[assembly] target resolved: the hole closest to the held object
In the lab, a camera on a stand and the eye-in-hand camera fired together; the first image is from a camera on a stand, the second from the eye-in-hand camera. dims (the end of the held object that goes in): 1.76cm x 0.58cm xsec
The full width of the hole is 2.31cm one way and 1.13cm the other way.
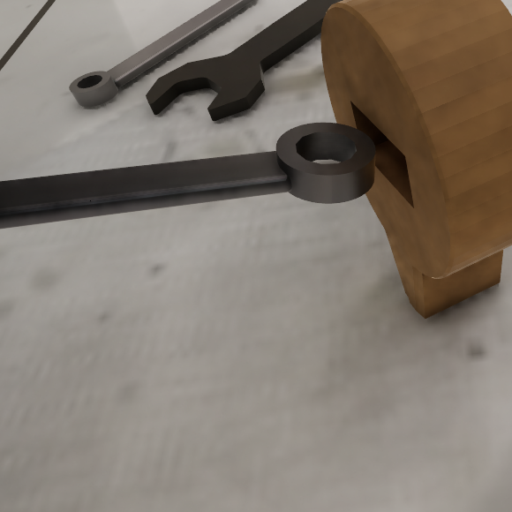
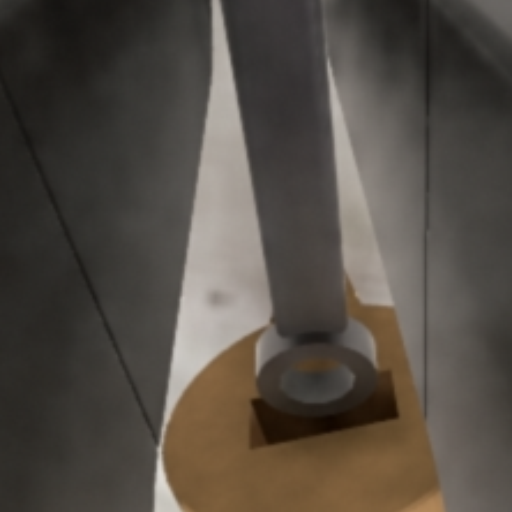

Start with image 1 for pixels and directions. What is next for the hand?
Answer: Swing the held object's rear end 15 degrees down in the image, pivoting on its leading end. Roll it 3 degrees counterclockwise, as seen from its rear end. Then push it straight in.
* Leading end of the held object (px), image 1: (372, 156)
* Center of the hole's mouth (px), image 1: (381, 153)
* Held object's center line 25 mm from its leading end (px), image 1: (236, 173)
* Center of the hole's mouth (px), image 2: (321, 408)
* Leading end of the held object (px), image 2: (320, 400)
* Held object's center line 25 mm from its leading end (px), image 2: (305, 292)
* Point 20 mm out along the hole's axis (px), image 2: (289, 308)
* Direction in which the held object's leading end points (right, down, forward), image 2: [0.04, 0.61, 0.79]
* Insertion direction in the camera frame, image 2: [0.20, 0.74, 0.64]
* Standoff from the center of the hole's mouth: 2 mm
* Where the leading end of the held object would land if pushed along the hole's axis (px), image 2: (323, 408)
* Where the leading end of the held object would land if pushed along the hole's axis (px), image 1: (381, 152)
